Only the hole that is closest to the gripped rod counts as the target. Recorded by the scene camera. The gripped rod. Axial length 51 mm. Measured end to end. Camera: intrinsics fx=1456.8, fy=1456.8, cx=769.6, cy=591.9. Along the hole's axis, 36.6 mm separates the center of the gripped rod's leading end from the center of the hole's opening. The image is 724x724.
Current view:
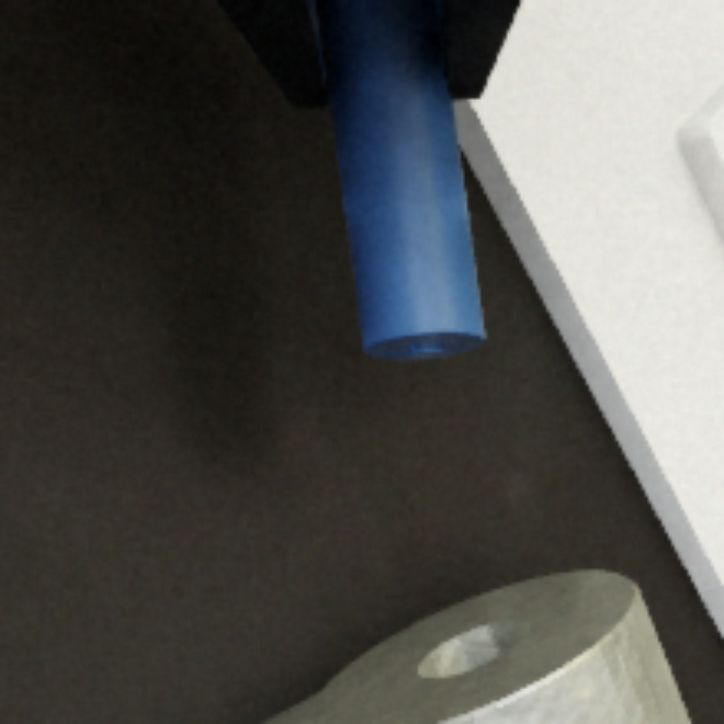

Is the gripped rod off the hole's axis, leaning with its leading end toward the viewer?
yes
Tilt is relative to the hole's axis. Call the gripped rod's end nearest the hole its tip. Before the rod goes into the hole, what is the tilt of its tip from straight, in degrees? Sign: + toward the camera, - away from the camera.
+18°
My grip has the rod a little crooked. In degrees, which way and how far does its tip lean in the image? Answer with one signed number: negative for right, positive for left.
15°
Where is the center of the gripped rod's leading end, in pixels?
x=426, y=355
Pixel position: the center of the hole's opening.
x=473, y=647
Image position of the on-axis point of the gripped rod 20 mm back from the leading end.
x=403, y=191
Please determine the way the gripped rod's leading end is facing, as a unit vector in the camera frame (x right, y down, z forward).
[0.14, 0.99, -0.01]
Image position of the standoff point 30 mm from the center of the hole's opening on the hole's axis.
x=379, y=432
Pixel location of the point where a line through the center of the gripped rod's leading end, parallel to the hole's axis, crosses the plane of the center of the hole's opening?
x=538, y=622
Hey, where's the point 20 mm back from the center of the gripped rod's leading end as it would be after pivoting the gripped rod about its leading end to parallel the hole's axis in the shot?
x=358, y=193
